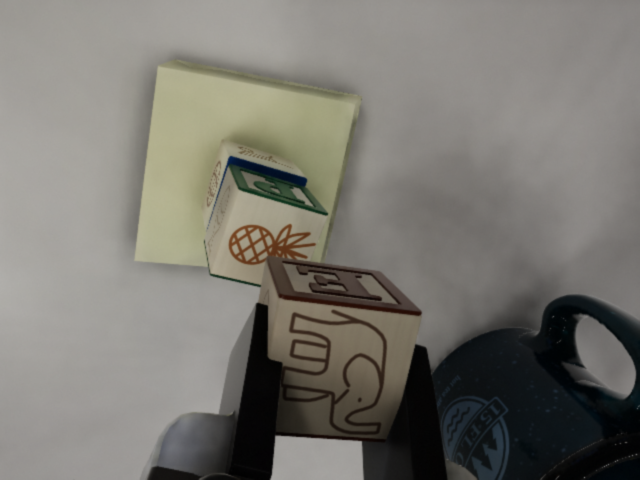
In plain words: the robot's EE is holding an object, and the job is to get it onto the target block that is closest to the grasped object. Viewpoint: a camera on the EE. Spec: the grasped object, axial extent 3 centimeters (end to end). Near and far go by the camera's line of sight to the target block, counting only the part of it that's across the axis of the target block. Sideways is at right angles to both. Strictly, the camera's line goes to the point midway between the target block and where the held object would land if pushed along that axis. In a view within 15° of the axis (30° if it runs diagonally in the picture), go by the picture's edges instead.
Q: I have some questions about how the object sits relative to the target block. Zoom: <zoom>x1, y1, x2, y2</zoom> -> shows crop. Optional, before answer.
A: <zoom>90, 120, 450, 480</zoom>
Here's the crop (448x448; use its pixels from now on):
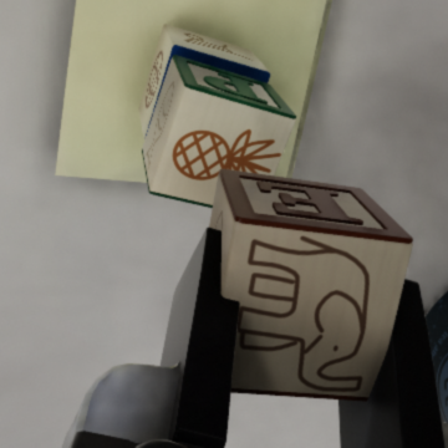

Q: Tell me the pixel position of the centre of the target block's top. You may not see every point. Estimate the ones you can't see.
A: (223, 155)

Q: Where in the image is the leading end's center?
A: (278, 247)

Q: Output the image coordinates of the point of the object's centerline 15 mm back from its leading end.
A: (292, 278)

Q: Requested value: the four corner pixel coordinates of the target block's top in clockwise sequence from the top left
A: (185, 83), (298, 116), (258, 219), (147, 194)

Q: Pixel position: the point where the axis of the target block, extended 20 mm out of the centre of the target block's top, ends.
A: (239, 189)

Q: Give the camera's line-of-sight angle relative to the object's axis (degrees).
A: 23.8

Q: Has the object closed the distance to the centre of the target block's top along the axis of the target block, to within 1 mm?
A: no

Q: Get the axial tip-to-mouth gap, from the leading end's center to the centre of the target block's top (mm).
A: 37

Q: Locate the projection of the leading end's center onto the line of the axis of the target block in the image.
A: (256, 226)

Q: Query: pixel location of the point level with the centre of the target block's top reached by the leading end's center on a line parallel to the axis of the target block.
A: (241, 173)

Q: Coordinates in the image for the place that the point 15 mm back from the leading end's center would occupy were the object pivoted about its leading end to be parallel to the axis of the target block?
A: (299, 288)

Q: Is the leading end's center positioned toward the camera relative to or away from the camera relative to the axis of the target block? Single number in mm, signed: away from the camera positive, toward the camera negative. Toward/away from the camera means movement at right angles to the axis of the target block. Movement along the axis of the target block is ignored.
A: 7

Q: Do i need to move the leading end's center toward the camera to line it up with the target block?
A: yes

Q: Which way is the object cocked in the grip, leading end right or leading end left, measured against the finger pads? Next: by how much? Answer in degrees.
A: 0.7° left

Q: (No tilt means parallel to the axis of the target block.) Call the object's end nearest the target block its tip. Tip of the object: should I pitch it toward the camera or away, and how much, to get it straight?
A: Toward, 10.1°

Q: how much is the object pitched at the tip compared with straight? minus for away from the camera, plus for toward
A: -10.1°

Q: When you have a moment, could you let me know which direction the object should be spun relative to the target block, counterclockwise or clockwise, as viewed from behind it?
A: Clockwise

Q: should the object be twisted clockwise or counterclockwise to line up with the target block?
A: clockwise
